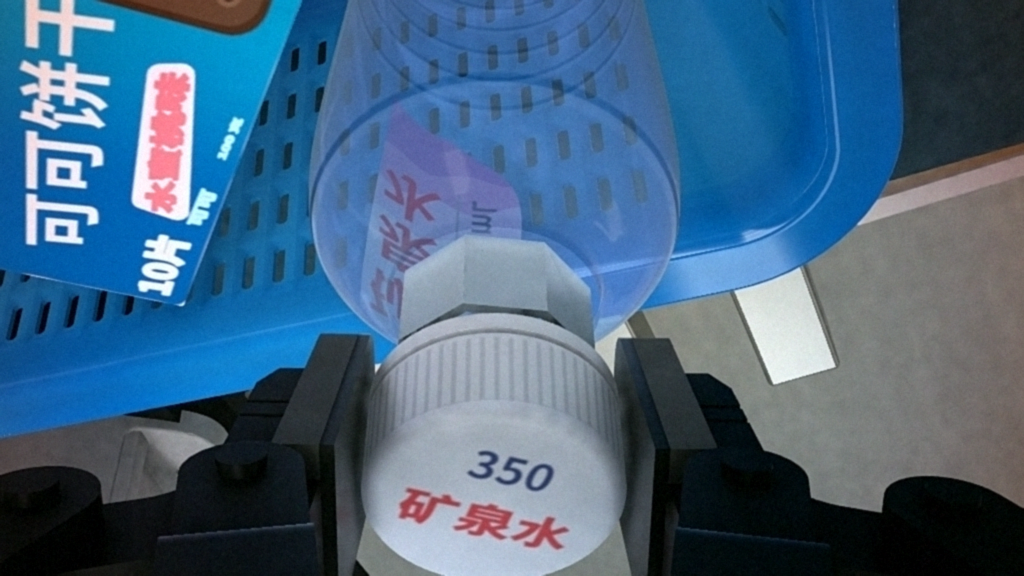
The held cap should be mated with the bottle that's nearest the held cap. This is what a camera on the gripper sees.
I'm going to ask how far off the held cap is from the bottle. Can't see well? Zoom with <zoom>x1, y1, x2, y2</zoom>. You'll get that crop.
<zoom>290, 166, 700, 576</zoom>
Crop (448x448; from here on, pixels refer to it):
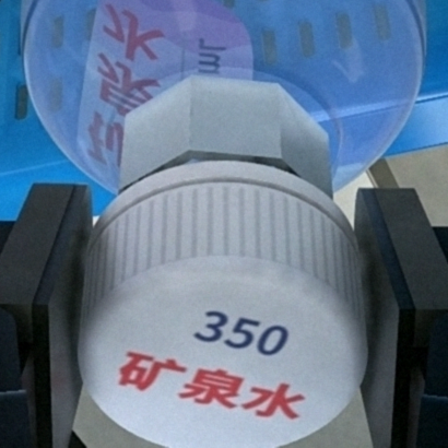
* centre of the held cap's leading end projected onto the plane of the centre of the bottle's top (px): (223, 248)
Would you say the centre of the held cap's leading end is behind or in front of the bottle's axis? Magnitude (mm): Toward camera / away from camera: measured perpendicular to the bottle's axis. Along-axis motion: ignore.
behind, 3.3 mm
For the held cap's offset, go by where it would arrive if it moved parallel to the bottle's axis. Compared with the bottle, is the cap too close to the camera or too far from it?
Too far
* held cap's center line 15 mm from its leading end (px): (223, 357)
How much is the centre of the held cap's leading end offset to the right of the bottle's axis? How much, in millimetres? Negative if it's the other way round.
0.1
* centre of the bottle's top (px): (222, 230)
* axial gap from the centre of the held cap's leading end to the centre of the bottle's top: 2.2 mm
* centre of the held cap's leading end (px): (222, 262)
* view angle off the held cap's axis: 45°
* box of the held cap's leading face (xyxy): [86, 159, 358, 351]
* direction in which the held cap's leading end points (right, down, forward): [-0.01, -0.63, 0.77]
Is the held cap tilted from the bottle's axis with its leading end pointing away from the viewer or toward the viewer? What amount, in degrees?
away, 3°
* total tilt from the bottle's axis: 3°
